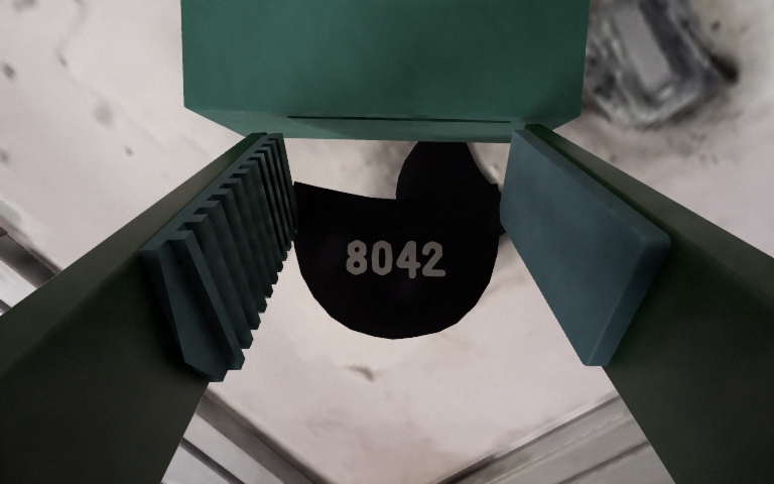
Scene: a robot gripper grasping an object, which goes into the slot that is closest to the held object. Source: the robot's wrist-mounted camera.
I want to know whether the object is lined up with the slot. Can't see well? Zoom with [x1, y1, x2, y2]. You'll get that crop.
[150, 40, 540, 430]
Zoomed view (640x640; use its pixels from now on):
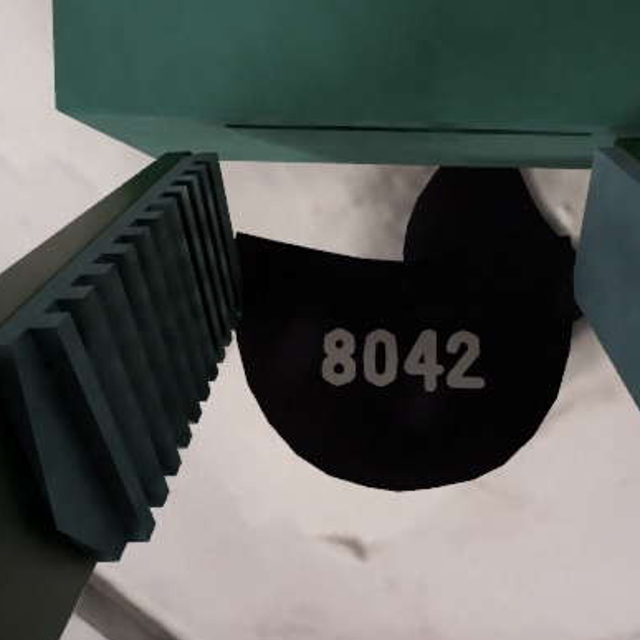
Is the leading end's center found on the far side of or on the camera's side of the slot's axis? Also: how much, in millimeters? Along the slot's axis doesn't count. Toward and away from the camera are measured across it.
far side, 4 mm
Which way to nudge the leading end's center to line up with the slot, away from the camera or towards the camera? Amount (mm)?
towards, 4 mm
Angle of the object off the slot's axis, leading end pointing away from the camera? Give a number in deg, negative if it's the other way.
10
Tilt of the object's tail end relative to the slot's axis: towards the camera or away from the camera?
towards
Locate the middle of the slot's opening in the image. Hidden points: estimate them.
x=407, y=129
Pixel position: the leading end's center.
x=402, y=231
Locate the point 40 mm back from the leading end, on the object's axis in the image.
x=396, y=490
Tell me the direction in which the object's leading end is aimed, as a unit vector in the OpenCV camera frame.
[0.03, -1.00, 0.07]
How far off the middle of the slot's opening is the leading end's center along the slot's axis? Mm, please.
14 mm
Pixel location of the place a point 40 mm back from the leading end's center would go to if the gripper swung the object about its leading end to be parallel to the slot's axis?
x=395, y=477
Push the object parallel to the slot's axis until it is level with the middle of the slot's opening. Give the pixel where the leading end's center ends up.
x=405, y=137
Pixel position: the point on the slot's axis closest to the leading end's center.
x=404, y=229
